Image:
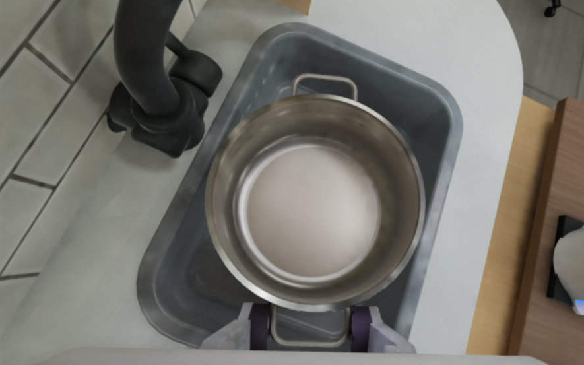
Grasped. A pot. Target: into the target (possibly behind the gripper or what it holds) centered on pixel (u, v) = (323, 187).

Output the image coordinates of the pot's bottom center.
(313, 208)
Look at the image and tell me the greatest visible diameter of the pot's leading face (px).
149
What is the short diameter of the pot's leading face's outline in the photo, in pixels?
148
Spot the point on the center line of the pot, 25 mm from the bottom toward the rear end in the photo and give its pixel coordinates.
(315, 202)
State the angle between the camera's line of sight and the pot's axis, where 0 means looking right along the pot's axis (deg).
10
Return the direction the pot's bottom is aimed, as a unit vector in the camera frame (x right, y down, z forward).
[-0.12, 0.31, 0.94]
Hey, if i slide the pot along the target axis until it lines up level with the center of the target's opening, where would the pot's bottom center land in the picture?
(312, 209)
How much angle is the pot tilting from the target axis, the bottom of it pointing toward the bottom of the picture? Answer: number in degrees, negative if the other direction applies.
+3
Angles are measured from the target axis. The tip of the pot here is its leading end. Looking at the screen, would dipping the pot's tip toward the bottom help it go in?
No
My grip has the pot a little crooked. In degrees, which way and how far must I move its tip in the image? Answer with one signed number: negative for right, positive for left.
4°
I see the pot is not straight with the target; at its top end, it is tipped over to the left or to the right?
It is tipped to the left.
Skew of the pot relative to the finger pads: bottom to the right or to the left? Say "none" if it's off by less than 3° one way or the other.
none
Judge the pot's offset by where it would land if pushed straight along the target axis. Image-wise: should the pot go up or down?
Up
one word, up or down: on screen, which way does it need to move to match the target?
up
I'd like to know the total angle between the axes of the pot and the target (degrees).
5
